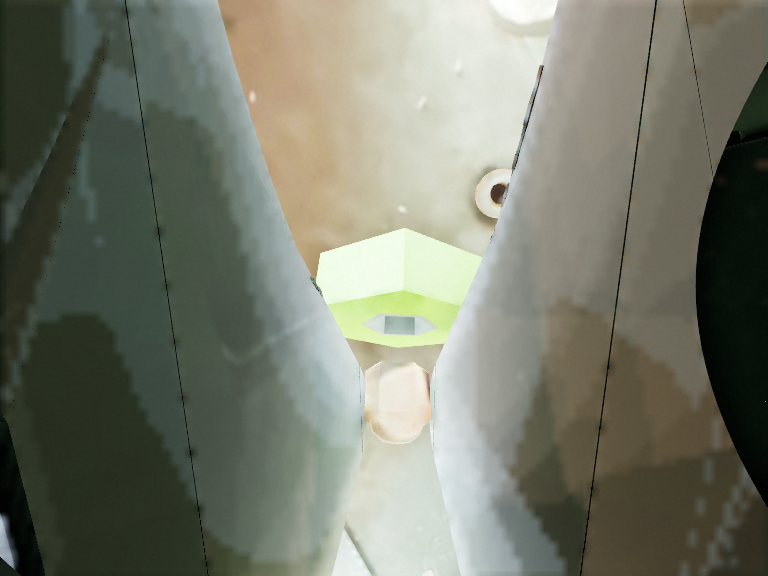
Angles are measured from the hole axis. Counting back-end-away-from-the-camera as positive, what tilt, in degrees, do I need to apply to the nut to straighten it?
8 degrees
